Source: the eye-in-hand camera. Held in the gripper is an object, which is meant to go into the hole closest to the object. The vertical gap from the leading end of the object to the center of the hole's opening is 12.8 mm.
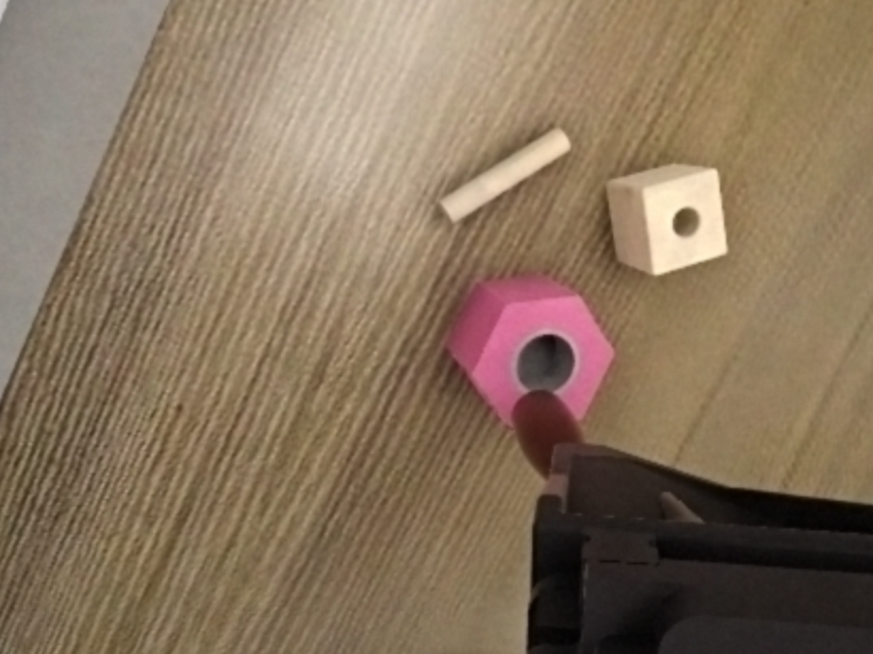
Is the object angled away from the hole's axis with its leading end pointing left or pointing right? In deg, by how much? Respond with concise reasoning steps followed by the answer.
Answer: Leading end at [538, 415]
20 mm back along its center line: [551, 441]
If it were straight, that would be at [562, 440]
The difference has a component of 11.0 px left
At about 3.31 px/mm, that's 11.0 / 3.31 = 3.3 mm
Its back end leans asin(3.3 / 20) = 9° that way, so its leading end points right
Answer: right, 9 degrees
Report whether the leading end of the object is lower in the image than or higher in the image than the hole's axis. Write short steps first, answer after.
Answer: Leading end at [538, 415], hole at [545, 364]
Gap along the axis ≈ 12.8 mm
Pushed straight in, it lands at [524, 401]
Its miss has a component of 34.7 px down in the image
Scale that way ≈ 2.94 px/mm
Offset = 34.7 / 2.94 = 11.8 mm
Answer: lower
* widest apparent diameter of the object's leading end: 57 px
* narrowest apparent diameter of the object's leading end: 52 px
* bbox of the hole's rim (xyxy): [516, 334, 574, 393]
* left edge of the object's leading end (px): [510, 416]
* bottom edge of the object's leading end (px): [537, 441]
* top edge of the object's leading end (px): [538, 388]
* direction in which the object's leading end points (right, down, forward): [-0.14, -0.25, 0.96]
